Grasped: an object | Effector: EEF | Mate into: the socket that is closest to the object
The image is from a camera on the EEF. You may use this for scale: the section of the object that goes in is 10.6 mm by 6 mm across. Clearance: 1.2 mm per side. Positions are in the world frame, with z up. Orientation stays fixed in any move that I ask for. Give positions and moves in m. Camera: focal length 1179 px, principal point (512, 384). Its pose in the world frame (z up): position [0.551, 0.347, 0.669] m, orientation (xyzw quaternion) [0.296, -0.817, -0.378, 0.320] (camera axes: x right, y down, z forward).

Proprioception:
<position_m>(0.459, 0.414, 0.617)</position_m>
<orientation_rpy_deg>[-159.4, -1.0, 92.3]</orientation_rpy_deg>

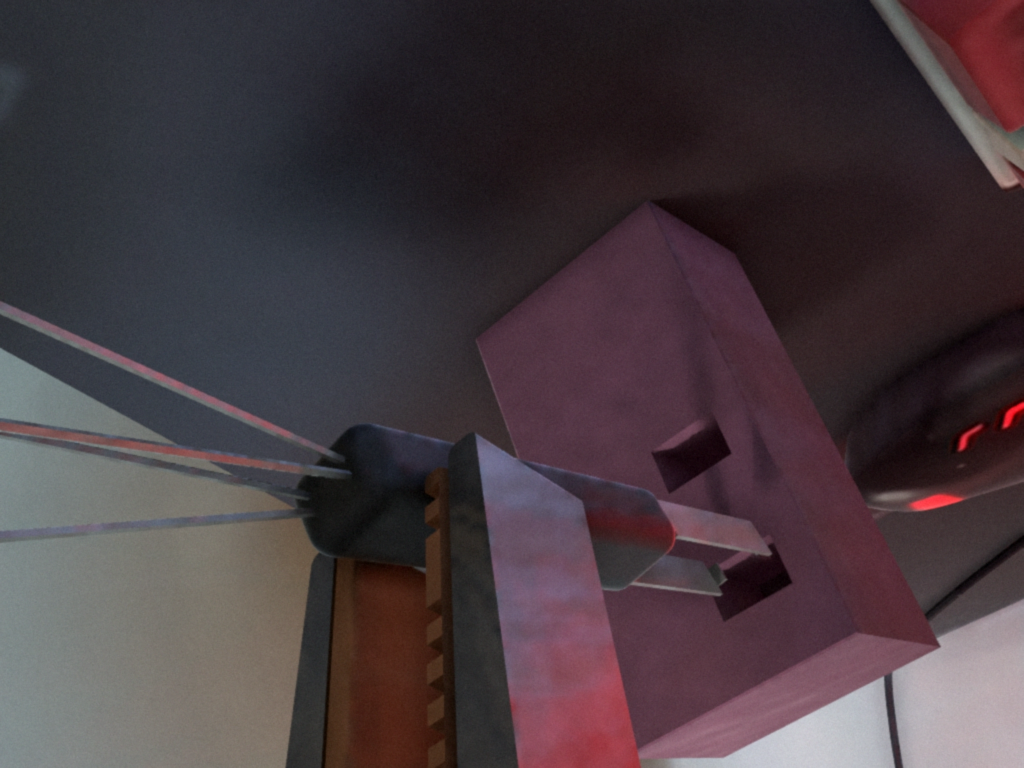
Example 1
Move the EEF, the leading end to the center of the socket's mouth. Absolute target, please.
(0.455, 0.416, 0.619)
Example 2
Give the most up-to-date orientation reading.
[-159.4, -1.0, 92.3]
